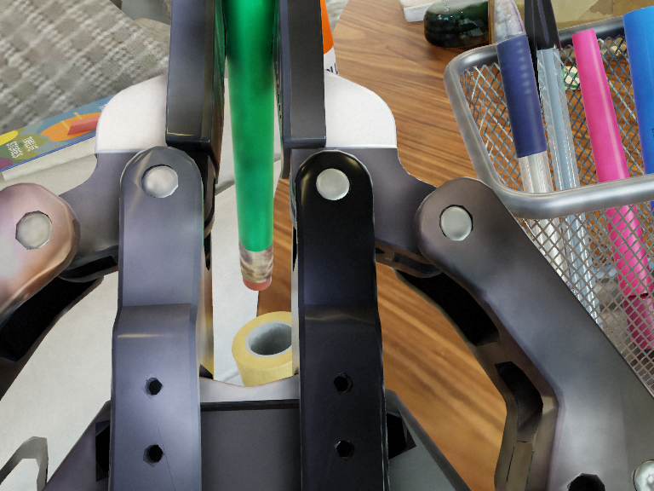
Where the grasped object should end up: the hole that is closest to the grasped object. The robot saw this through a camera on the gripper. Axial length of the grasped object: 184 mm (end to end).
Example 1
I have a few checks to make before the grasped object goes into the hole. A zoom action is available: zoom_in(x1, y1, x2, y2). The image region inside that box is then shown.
zoom_in(130, 150, 380, 400)
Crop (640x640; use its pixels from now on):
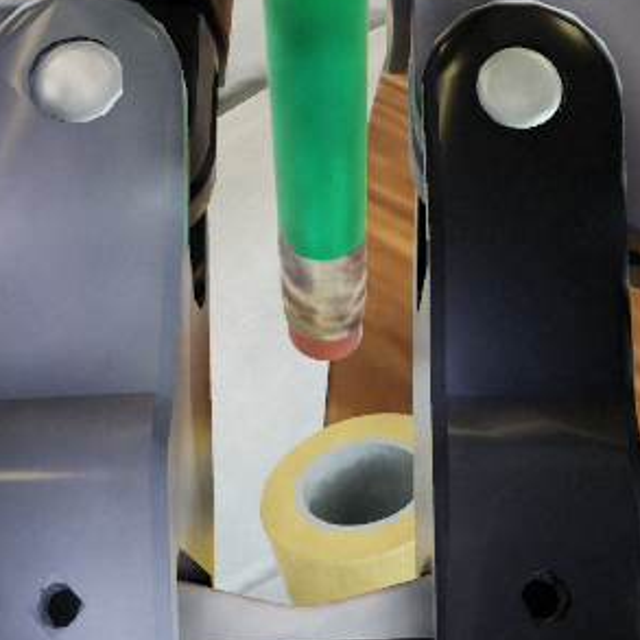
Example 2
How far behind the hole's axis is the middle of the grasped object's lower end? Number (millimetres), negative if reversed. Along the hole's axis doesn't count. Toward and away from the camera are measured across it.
+1
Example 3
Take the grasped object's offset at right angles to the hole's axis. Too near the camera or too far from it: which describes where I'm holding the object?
Too far from it.
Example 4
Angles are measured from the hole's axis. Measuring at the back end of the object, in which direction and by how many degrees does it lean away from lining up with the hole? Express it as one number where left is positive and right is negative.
-6°
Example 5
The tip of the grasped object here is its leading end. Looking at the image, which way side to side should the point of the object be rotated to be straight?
Right
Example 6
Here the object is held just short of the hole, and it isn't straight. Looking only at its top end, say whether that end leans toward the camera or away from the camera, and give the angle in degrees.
Toward the camera, 27°
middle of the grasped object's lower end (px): (325, 333)
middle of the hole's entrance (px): (362, 484)
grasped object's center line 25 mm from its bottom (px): (319, 226)
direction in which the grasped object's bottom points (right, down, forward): [-0.06, 0.50, 0.87]
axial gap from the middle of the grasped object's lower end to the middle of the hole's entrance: 23 mm
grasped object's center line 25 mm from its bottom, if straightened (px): (270, 158)
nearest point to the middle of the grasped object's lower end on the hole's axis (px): (317, 343)
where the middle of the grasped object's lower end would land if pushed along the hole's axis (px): (369, 473)
